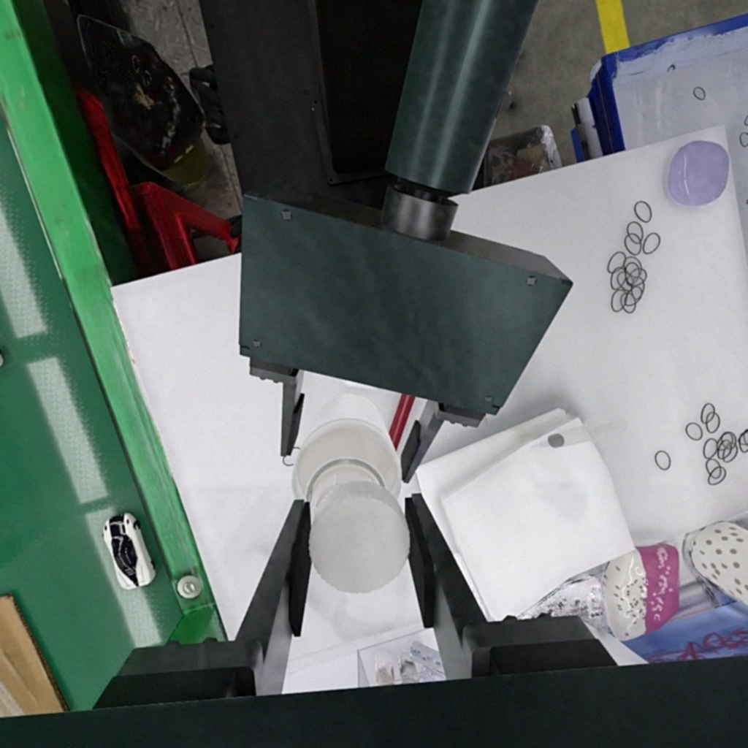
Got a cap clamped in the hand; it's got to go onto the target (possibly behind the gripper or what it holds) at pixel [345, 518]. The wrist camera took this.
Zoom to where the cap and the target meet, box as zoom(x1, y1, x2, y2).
zoom(270, 440, 430, 600)
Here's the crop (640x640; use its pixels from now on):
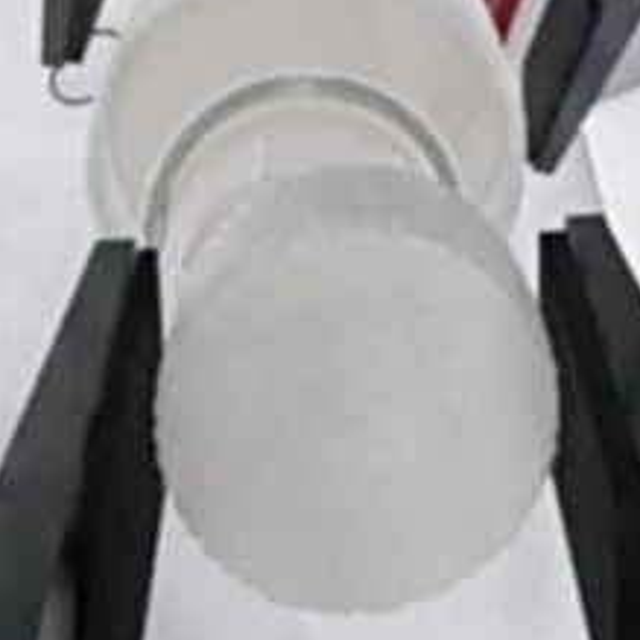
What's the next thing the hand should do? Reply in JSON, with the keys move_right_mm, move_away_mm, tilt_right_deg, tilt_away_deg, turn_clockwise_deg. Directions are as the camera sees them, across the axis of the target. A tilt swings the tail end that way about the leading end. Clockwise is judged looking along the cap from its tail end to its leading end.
{"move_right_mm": -5.7, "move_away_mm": 0.0, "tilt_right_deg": 0, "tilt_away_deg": 5, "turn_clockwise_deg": 0}
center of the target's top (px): (302, 314)
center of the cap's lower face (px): (355, 340)
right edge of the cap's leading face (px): (534, 334)
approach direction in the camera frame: [-0.06, -0.08, 0.99]
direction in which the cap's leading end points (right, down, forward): [-0.06, 0.00, 1.00]
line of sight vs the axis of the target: 26°
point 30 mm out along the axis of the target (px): (297, 474)
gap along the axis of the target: 6.0 mm
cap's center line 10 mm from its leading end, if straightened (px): (357, 389)
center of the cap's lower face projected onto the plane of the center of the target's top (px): (354, 312)
